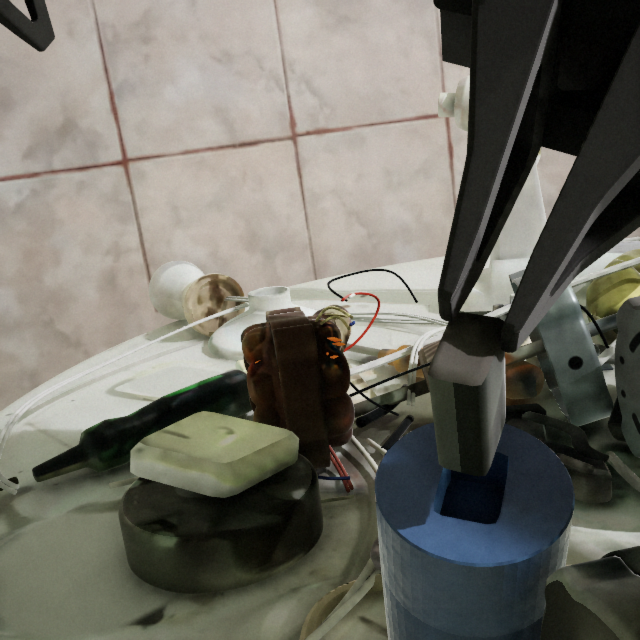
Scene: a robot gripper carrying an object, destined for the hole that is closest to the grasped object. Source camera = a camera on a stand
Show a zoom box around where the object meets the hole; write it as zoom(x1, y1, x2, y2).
zoom(250, 220, 630, 600)
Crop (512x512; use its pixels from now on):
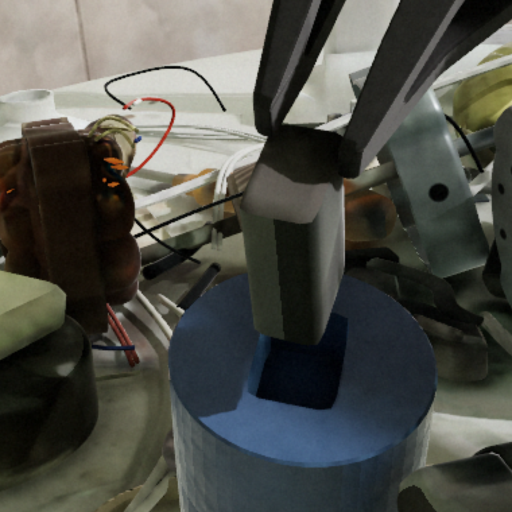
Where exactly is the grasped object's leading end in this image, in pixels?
[300, 298]
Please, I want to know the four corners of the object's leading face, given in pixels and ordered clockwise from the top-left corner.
[284, 248], [348, 262], [319, 352], [251, 335]
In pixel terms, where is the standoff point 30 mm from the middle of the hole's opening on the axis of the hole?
[303, 241]
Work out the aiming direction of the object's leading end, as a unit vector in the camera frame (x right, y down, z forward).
[0.18, 0.72, 0.67]
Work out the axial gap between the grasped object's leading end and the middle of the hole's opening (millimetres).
16 mm
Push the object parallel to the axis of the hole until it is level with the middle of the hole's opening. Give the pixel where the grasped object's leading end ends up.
[299, 355]
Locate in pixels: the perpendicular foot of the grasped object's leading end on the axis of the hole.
[301, 296]
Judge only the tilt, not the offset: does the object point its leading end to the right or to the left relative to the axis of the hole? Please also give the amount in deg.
right, 3.3 degrees
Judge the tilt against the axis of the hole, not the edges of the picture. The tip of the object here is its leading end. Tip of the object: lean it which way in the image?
Left
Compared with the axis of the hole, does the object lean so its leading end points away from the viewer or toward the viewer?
away
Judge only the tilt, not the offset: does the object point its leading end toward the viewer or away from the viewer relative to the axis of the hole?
away
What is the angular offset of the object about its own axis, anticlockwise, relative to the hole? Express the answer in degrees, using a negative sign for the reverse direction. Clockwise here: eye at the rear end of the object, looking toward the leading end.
-6.2
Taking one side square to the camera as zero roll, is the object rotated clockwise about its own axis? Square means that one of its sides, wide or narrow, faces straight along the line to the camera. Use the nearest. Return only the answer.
yes
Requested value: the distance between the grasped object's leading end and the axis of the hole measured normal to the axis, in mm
0 mm
